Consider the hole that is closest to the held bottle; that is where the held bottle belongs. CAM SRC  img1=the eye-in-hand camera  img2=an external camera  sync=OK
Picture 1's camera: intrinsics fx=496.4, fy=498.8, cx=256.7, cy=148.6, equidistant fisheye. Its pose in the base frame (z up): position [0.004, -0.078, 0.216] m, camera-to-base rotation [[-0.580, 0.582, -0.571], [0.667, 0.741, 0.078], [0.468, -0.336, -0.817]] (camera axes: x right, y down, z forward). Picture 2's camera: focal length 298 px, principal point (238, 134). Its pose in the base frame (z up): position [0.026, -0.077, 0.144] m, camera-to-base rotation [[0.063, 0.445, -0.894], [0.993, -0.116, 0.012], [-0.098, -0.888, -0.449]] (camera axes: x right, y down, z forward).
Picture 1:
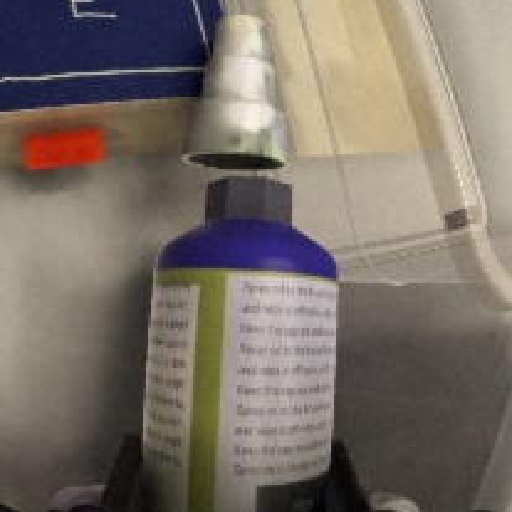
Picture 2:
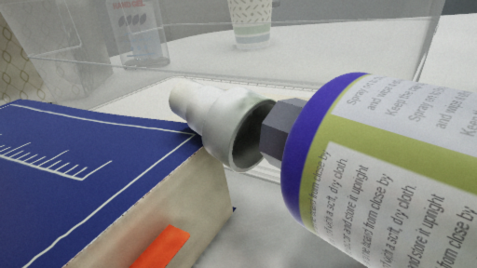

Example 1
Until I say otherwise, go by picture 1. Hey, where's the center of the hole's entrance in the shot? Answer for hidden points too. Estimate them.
(232, 162)
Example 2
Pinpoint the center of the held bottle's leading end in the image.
(250, 189)
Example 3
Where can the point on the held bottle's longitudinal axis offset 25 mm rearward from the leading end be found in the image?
(246, 276)
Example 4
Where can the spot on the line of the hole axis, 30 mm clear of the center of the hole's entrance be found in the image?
(225, 263)
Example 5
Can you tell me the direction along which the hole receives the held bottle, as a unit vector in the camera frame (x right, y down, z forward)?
[0.06, -0.98, 0.20]
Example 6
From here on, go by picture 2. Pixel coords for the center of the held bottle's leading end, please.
(282, 131)
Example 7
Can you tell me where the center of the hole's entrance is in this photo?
(256, 137)
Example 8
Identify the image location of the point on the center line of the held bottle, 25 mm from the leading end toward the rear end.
(345, 155)
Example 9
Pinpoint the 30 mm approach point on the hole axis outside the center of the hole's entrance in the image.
(327, 176)
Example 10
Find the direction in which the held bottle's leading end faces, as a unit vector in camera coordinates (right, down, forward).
[-0.68, -0.31, 0.67]
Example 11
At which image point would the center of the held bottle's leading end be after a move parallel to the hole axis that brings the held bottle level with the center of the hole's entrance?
(264, 122)
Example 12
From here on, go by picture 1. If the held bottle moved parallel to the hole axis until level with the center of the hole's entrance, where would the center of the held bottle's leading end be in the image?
(252, 161)
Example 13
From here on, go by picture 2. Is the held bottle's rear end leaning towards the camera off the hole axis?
Yes
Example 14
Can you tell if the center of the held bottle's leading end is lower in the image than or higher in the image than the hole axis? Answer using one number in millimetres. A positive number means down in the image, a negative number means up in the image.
-6.5
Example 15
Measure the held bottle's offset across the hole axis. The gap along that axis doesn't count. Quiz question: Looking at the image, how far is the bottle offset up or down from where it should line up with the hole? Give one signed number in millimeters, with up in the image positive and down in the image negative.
+6.5 mm
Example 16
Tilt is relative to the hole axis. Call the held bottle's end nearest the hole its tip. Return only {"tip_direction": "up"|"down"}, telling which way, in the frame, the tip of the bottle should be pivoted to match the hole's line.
{"tip_direction": "up"}
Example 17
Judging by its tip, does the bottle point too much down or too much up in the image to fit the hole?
down
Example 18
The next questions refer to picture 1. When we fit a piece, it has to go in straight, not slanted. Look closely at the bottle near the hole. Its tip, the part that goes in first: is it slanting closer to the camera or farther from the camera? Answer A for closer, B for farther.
B
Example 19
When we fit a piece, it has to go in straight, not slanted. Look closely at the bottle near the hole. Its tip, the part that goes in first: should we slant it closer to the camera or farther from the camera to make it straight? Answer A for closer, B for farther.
A
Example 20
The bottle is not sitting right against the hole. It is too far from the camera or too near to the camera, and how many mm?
Too near to the camera, by 2.8 mm.
